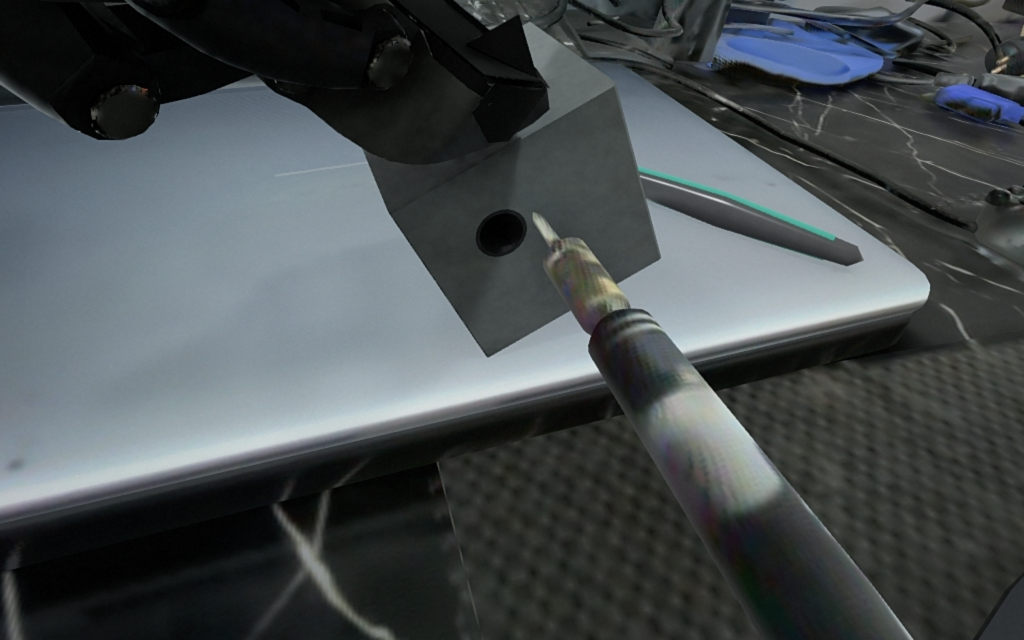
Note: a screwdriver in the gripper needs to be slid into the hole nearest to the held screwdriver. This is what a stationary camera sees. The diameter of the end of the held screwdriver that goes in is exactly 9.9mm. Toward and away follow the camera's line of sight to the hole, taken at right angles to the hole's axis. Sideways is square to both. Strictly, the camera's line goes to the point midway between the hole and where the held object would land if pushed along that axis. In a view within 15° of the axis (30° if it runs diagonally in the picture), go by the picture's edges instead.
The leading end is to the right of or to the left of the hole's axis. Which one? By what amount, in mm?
right, 8.9 mm
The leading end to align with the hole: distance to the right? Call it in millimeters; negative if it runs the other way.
-8.9
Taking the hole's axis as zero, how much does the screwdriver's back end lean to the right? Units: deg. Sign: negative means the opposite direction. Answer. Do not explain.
-1.3
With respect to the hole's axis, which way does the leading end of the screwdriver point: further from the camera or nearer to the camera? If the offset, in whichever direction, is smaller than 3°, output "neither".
neither
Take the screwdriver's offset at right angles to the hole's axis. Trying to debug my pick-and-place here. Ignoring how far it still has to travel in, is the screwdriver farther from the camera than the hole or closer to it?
Closer
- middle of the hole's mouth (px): (501, 233)
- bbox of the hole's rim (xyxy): [479, 213, 523, 253]
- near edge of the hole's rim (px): (490, 218)
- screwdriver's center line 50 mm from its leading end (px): (637, 359)
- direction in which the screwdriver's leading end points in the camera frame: [-0.33, -0.63, 0.70]
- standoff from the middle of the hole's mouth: 3.9 mm
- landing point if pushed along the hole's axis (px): (526, 203)
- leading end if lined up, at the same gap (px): (507, 242)
